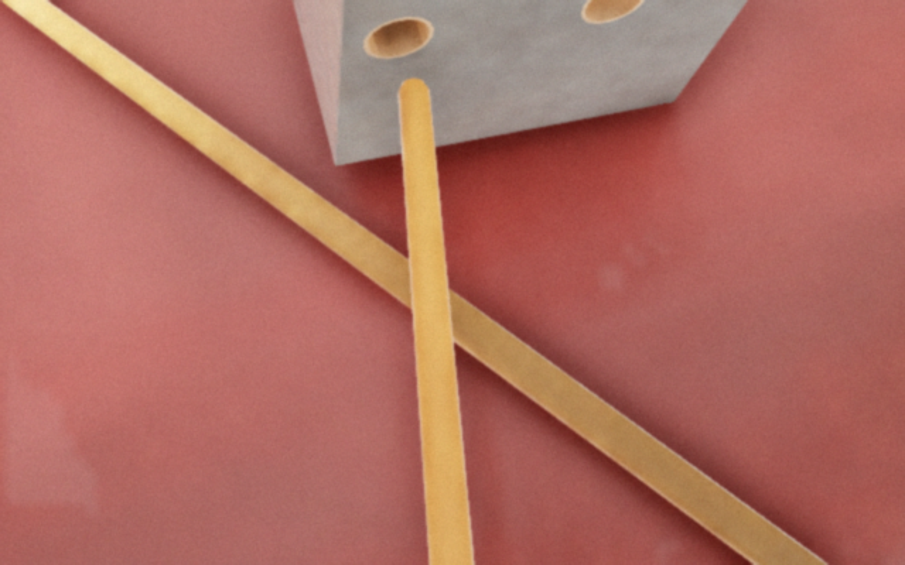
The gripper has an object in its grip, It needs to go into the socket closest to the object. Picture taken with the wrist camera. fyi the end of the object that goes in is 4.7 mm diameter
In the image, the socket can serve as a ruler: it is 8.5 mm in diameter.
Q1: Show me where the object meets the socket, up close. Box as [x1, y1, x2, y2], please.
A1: [250, 0, 590, 340]
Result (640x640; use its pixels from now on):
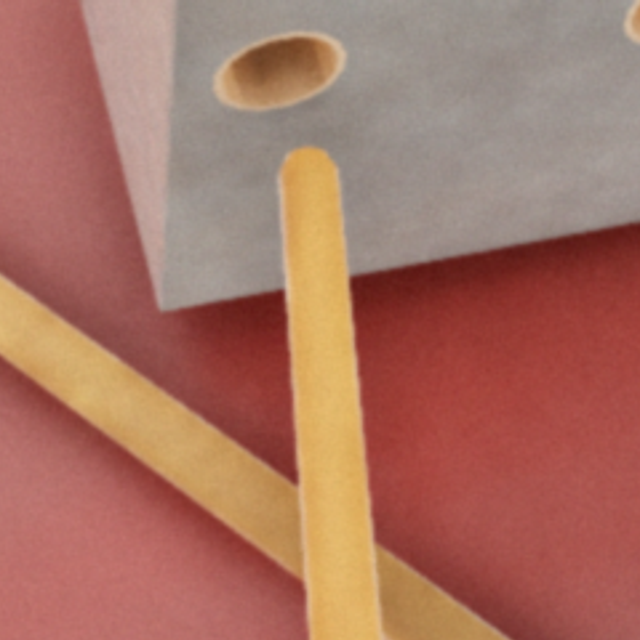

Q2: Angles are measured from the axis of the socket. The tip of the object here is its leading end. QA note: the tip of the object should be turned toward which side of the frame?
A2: Left

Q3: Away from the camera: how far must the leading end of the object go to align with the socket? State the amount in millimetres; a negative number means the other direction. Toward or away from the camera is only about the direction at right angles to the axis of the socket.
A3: -3.4

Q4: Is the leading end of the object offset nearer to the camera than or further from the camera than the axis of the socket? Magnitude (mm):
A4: Further, 3.4 mm
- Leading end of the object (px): (307, 157)
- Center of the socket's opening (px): (279, 72)
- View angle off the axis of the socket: 60 degrees
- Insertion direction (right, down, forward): [-0.26, -0.93, 0.26]
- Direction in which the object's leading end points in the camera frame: [-0.08, -0.96, 0.27]
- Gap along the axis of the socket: 5.3 mm
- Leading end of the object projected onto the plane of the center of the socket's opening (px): (288, 94)
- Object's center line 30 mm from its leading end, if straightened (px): (418, 542)
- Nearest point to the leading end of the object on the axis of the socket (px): (298, 136)
